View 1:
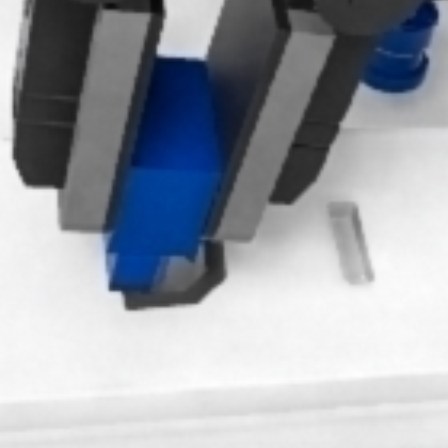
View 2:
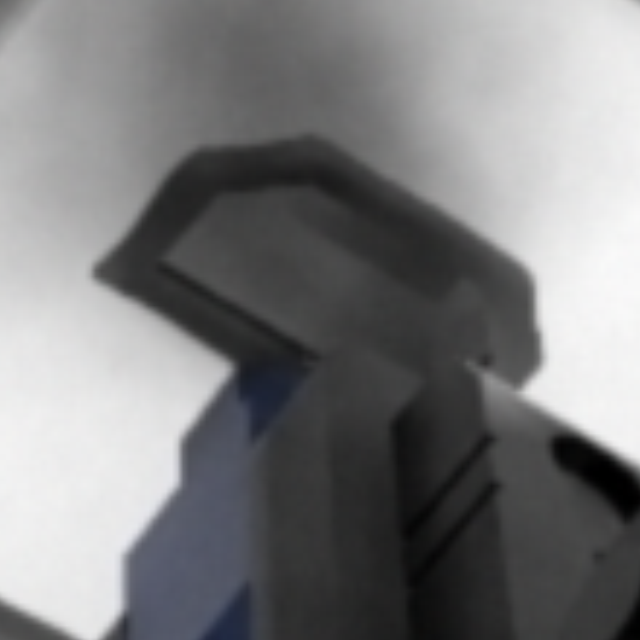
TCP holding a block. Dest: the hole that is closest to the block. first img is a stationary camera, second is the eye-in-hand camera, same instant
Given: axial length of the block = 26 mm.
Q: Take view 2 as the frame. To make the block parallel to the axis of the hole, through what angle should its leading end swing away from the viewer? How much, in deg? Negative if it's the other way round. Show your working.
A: If it were straight, the block would be seen about 40° from end-on
It's seen about 33° from end-on
Its rear end leans 40 - 33 = 7° toward the viewer, so its leading end points away from the viewer
Answer: -7

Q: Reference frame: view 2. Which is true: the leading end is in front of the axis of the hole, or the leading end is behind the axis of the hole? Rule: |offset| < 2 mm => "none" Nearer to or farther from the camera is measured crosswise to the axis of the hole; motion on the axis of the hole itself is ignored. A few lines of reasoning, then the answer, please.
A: View 2: leading end at [342, 457], hole at [345, 295]
View 1: leading end at [131, 245], hole at [169, 244]
Let g be the gap along the axis, d the offset away from view 2's camera, and s the offset to the right in view 2
s ≈ 0.8 mm
In view 2 it looks 8.9 mm out along the axis: 0.61 g + 0.79 d = 8.9
In view 1 it looks -0.4 mm out along the axis: 0.66 g - 0.46 d - 0.59 s = -0.4
Solving: g = 5.2 mm, d = 7.3 mm
Answer: behind

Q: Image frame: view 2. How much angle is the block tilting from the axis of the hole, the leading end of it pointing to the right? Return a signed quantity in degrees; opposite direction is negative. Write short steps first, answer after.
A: Leading end at [342, 457]
10 mm back along its center line: [350, 560]
If it were straight, that would be at [330, 577]
The difference has a component of 18.1 px to the right
At about 18.84 px/mm, that's 18.1 / 18.84 = 1.0 mm
Its rear end leans asin(1.0 / 10) = 6° that way, so its leading end points to the left
Answer: -6
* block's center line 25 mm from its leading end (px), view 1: [166, 117]
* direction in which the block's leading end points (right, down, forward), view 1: [-0.35, 0.56, 0.75]
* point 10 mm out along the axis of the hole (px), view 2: [332, 410]
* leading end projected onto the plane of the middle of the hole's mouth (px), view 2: [349, 399]
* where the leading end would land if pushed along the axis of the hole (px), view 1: [131, 269]
